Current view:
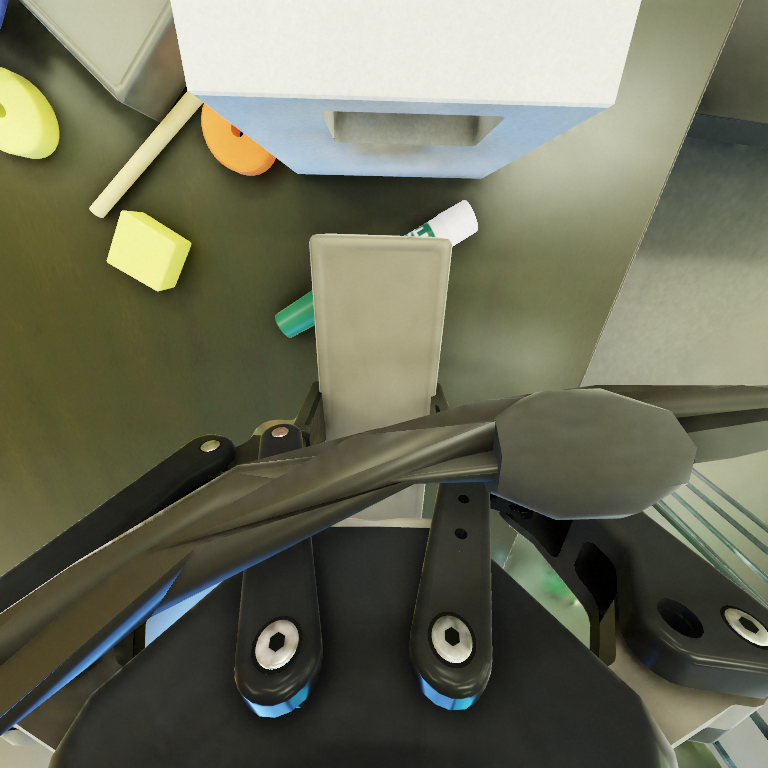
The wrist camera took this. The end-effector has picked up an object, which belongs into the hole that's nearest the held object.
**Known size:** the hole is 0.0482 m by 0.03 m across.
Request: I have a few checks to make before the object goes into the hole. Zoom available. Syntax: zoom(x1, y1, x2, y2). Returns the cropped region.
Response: zoom(130, 50, 600, 520)
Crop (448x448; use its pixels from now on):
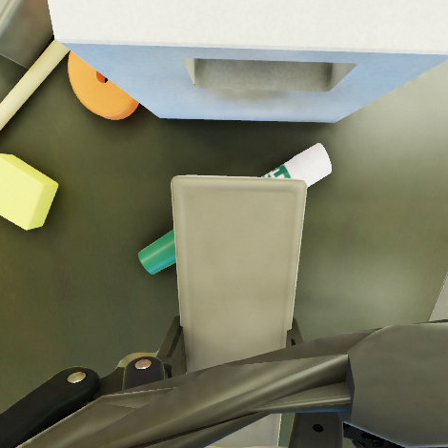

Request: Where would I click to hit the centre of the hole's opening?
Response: (266, 77)

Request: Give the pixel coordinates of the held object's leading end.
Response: (239, 177)

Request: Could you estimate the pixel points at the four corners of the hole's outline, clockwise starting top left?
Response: (181, 57), (359, 63), (328, 91), (195, 88)

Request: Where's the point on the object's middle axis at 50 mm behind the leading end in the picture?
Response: (237, 301)

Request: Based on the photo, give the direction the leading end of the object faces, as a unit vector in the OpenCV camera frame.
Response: [0.03, -0.90, -0.44]

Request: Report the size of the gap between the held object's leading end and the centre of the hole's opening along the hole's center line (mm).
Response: 28.6 mm

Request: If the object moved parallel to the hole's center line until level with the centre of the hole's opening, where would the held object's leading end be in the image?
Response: (241, 81)

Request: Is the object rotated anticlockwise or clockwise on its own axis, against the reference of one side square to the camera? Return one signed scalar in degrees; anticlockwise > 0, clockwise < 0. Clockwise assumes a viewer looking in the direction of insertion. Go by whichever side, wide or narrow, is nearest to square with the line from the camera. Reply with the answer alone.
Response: +1

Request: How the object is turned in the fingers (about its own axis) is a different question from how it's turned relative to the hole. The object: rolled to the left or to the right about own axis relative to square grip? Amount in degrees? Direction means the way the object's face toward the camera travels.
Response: left, 1°

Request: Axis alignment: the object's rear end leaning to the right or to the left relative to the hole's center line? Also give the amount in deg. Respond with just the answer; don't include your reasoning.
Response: left, 1°

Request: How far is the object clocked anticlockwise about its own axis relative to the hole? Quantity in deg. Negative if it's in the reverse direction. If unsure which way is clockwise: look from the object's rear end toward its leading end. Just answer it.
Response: +1

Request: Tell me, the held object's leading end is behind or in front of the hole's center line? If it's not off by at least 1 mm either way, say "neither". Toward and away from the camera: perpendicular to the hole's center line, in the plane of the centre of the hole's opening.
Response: behind
